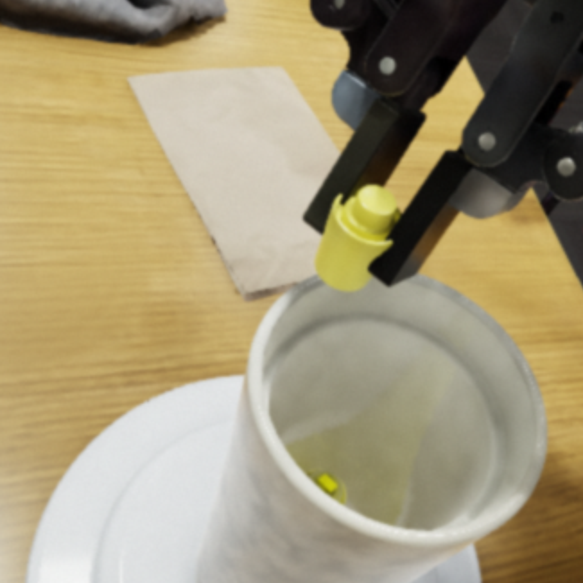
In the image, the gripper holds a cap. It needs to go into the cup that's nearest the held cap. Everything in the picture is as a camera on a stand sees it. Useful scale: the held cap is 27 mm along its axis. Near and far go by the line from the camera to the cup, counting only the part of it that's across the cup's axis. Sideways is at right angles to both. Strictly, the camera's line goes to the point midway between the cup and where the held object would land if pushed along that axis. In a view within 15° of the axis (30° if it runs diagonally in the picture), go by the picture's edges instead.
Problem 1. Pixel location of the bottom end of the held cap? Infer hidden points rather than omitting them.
(342, 268)

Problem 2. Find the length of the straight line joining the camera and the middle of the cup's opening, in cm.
24.7 cm

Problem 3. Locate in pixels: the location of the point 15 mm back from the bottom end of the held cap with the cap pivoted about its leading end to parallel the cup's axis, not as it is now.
(361, 231)

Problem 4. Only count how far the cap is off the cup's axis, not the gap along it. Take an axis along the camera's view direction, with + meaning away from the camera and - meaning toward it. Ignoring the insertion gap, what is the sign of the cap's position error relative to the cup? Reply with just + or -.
+

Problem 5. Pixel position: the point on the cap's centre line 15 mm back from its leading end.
(361, 231)

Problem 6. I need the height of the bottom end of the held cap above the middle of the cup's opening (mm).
28 mm

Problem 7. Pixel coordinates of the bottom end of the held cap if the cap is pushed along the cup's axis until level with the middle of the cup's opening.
(311, 327)

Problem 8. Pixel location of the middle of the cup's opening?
(407, 389)

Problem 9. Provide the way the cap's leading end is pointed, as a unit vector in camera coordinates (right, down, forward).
[-0.39, 0.59, 0.70]

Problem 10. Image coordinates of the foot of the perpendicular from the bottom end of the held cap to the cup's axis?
(446, 335)
